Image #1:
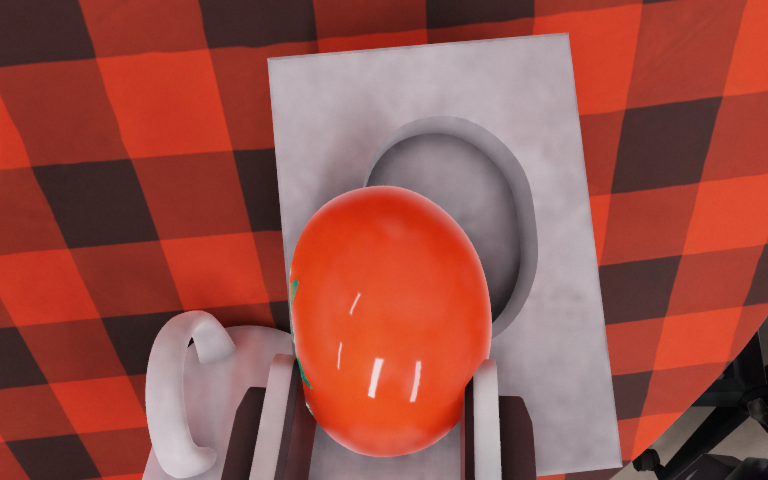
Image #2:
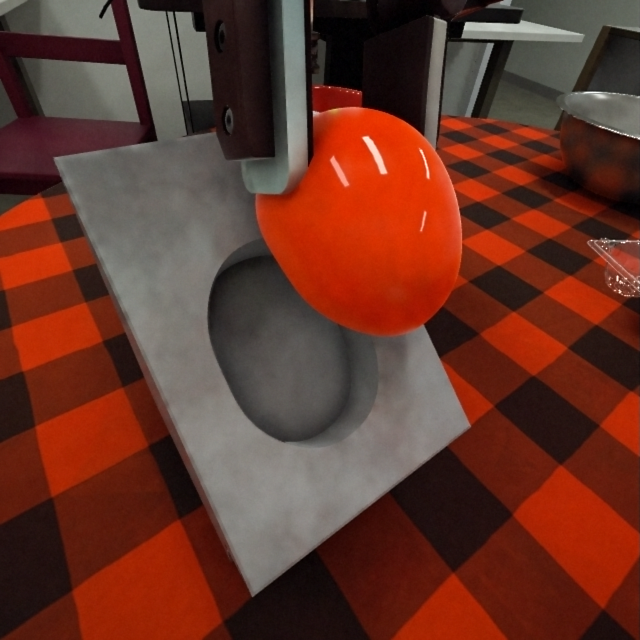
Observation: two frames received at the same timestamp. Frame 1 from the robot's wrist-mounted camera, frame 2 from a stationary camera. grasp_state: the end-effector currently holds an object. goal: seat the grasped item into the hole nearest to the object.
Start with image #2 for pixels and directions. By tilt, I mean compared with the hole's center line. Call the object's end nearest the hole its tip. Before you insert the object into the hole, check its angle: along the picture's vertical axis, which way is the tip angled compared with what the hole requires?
Down
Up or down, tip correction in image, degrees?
Up 11.7°
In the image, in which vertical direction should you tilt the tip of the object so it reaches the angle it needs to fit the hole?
Up
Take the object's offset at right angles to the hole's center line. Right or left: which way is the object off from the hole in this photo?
It's off to the right.
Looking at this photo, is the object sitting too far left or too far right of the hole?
It's sitting too far right.
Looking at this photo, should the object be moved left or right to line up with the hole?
It should be moved left.
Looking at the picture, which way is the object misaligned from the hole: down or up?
Up
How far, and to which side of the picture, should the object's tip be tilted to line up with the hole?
7.3° to the left
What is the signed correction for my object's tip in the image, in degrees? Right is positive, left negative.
-7.3°
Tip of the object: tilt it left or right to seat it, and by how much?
Left by 7.3°
